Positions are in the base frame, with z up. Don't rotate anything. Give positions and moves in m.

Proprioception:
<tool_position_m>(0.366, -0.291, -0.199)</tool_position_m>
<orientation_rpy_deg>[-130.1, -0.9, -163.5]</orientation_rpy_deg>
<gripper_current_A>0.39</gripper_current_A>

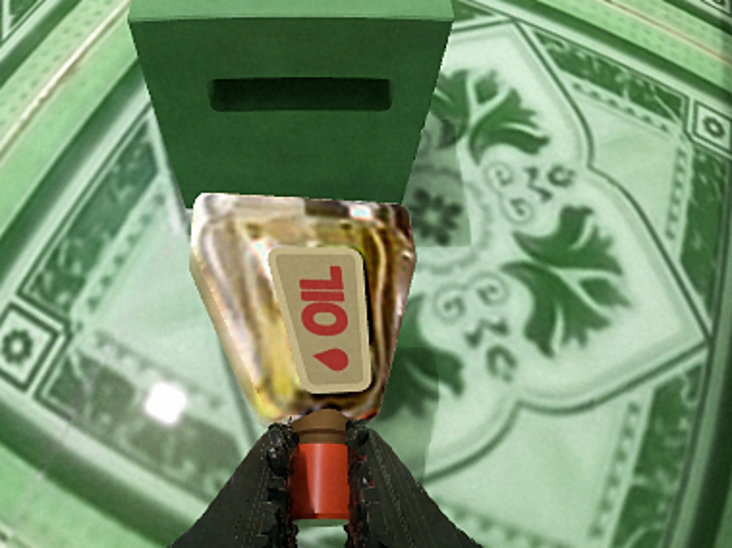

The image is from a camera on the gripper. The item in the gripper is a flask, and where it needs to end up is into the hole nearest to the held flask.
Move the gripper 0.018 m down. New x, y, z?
(0.366, -0.291, -0.217)
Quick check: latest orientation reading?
[-130.1, -0.9, -163.5]
